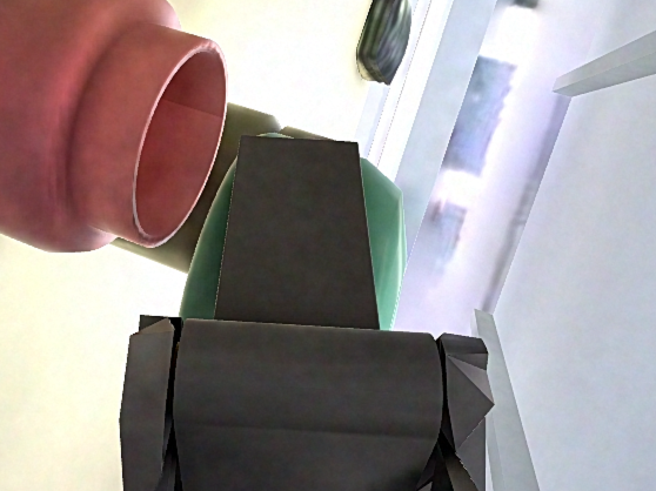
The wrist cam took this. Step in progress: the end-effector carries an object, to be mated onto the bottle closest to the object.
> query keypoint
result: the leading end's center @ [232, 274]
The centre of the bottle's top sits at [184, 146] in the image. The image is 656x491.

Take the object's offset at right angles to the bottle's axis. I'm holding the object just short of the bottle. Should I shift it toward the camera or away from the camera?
I should shift it away from the camera.
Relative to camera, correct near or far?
Far
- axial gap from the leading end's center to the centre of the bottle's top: 25 mm
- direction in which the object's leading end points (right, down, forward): [-0.94, -0.24, 0.23]
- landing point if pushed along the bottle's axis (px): [146, 241]
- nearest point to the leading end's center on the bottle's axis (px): [270, 174]
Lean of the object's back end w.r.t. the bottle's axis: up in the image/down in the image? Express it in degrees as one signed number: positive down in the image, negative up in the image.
-4
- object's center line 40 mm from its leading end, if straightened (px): [387, 333]
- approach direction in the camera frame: [-0.92, -0.31, 0.23]
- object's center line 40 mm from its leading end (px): [391, 321]
